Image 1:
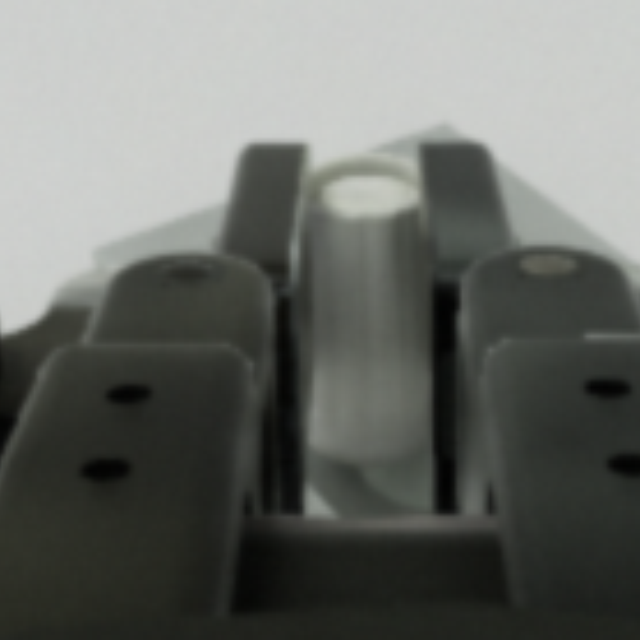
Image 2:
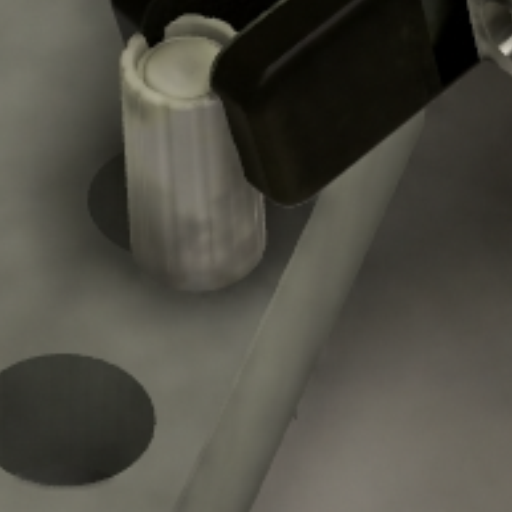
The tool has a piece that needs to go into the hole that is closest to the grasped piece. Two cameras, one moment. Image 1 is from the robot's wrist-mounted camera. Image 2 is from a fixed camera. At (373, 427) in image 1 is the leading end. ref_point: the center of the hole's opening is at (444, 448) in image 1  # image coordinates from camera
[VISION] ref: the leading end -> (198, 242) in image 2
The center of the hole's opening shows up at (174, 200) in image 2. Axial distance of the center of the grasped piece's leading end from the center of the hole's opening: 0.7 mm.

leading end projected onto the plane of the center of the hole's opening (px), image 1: (374, 433)
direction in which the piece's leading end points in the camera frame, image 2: [0.07, 0.70, 0.71]
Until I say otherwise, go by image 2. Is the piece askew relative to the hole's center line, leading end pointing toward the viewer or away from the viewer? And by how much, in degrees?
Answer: away, 4°
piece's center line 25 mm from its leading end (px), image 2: (187, 78)
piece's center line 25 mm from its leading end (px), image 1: (366, 210)
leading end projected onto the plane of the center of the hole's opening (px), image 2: (198, 247)
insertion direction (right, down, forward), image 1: [0.04, 0.80, 0.60]
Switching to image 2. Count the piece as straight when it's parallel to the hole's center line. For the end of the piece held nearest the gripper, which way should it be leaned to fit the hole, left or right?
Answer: right
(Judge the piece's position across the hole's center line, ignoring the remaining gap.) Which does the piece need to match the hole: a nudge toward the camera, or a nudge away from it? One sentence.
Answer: It needs a nudge away from the camera.
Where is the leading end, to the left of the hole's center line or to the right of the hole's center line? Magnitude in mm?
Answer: right, 2.7 mm
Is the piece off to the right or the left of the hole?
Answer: It's off to the right.
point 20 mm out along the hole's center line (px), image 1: (445, 287)
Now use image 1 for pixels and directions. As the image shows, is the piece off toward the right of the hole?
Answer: No
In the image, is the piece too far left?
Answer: Yes
